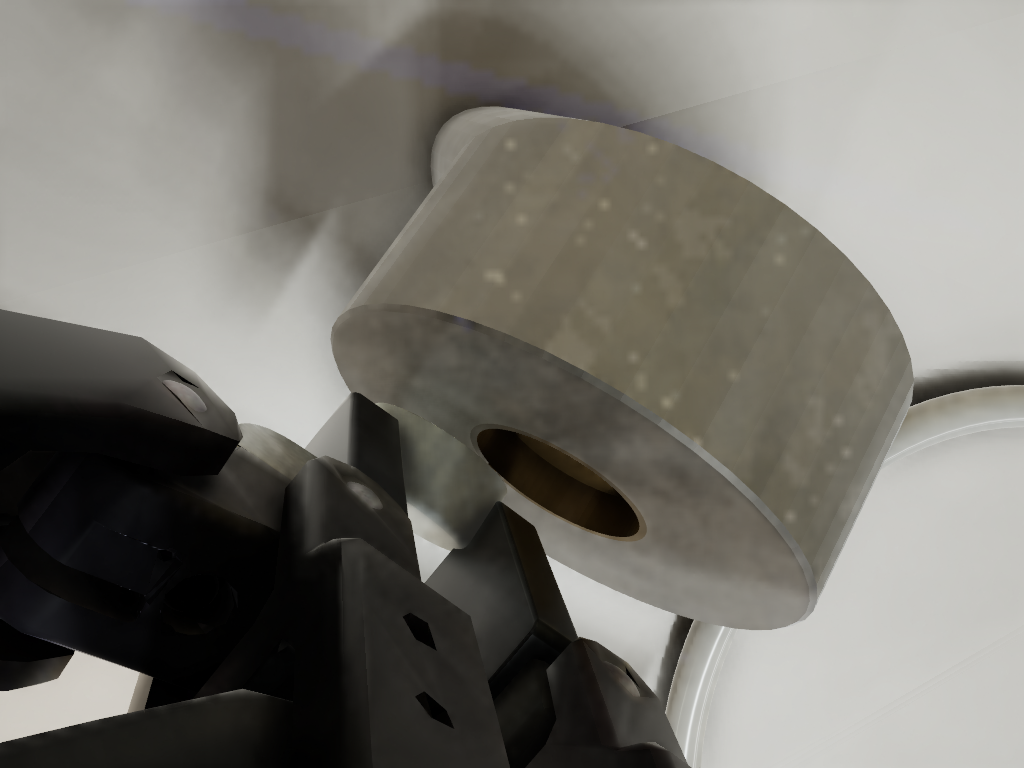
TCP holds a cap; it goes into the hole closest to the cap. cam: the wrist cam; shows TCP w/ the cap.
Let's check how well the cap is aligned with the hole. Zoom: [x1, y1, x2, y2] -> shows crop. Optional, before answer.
[160, 190, 690, 720]
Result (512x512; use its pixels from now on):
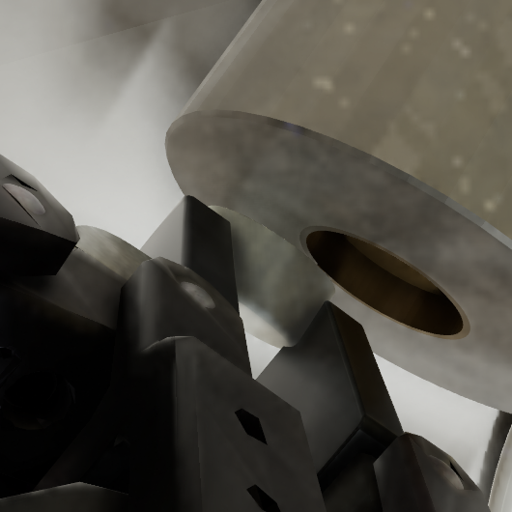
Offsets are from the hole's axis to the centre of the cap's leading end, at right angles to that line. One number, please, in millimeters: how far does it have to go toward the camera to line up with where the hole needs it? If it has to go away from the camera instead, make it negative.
+5 mm
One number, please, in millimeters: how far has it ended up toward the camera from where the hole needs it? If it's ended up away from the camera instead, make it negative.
-5 mm
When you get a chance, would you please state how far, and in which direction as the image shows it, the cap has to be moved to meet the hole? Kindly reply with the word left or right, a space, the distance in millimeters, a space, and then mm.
right 16 mm
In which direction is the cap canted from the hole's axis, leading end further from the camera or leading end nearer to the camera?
nearer
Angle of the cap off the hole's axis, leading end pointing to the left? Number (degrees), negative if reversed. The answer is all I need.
-1
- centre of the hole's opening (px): x=383, y=284
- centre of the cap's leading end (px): x=270, y=251
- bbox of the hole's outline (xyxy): [306, 231, 462, 335]
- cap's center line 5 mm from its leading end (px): x=251, y=280
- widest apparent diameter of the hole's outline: 180 px
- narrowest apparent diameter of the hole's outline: 55 px
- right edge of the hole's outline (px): x=459, y=332
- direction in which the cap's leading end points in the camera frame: [0.53, -0.80, 0.30]
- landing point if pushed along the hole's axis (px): x=281, y=234
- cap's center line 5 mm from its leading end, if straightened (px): x=251, y=279
